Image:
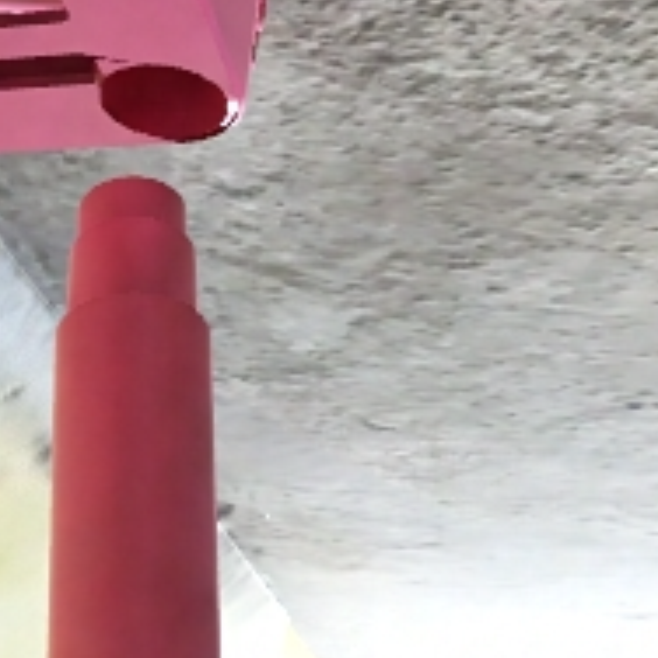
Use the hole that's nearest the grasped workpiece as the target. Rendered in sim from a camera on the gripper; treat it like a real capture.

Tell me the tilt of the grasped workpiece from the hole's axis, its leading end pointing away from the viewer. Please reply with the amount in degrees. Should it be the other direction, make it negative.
+14

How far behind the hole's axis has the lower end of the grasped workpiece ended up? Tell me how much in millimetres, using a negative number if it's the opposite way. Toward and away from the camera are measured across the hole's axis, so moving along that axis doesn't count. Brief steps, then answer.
Leading end at (132, 213), hole at (163, 102)
Gap along the axis ≈ 16.3 mm
Pushed straight in, it lands at (145, 122)
Its miss has a component of 23.0 px away from the viewer
Scale that way ≈ 3.29 px/mm
Offset = 23.0 / 3.29 = 7.0 mm
Final answer: +7.0

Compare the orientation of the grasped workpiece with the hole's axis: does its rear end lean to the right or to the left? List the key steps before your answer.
Leading end at (132, 213)
50 mm back along its center line: (133, 482)
If it were straight, that would be at (89, 506)
The difference has a component of 39.1 px to the right
At about 6.45 px/mm, that's 39.1 / 6.45 = 6.1 mm
Its rear end leans asin(6.1 / 50) = 7° that way, so its leading end points to the left
Final answer: Right
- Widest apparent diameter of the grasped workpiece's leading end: 109 px
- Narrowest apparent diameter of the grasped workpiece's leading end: 72 px
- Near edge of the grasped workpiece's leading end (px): (135, 175)
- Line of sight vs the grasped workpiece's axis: 50 degrees
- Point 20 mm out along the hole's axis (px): (147, 217)
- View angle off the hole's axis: 59 degrees
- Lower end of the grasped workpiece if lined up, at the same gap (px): (150, 196)
